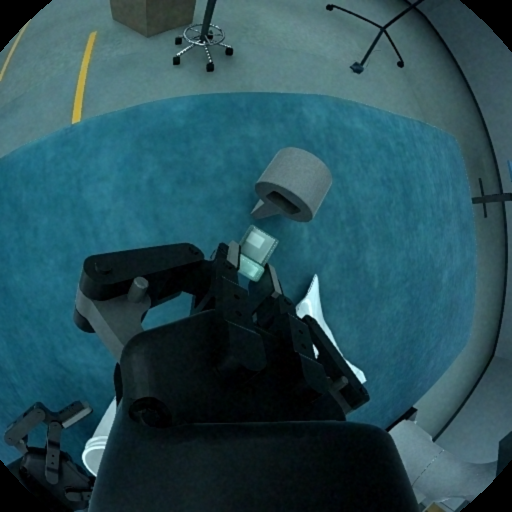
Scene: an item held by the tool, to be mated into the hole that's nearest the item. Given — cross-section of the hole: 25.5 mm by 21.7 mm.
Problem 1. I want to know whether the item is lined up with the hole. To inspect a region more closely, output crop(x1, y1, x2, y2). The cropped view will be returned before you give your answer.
crop(170, 170, 310, 310)
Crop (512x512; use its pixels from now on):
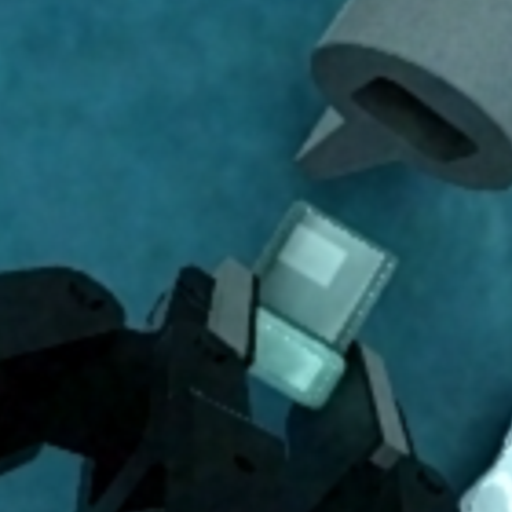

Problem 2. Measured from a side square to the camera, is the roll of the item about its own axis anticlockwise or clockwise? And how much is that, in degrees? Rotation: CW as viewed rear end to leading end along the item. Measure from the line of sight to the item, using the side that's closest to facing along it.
1° anticlockwise

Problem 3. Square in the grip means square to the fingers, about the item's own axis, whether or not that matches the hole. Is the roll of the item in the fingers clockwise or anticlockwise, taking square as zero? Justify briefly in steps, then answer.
Across its leading end, its midline runs from (296, 203) to (395, 263)
Square in the fingers, that would run from (298, 202) to (391, 263)
So it's rolled about 16° anticlockwise
Final answer: Anticlockwise

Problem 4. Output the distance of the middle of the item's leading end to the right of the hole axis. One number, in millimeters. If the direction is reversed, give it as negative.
+0.1

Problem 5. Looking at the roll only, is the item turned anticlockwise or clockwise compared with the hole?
Anticlockwise

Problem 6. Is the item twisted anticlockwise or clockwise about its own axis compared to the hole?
Anticlockwise

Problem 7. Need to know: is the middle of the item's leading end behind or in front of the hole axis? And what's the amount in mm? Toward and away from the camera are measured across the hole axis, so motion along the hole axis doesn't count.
2.6 mm in front

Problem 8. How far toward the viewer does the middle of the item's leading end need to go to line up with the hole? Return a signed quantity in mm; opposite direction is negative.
-2.6
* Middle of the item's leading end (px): (346, 233)
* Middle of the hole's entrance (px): (413, 122)
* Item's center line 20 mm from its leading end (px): (292, 322)
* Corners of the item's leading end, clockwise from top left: (296, 194), (402, 258), (390, 268), (296, 211)
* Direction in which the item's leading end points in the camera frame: [0.51, -0.86, 0.05]
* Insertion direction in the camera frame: [0.51, -0.85, 0.13]
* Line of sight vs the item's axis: 81°
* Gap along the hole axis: 28.1 mm
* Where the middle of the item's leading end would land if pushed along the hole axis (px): (416, 118)
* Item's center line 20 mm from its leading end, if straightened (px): (292, 321)
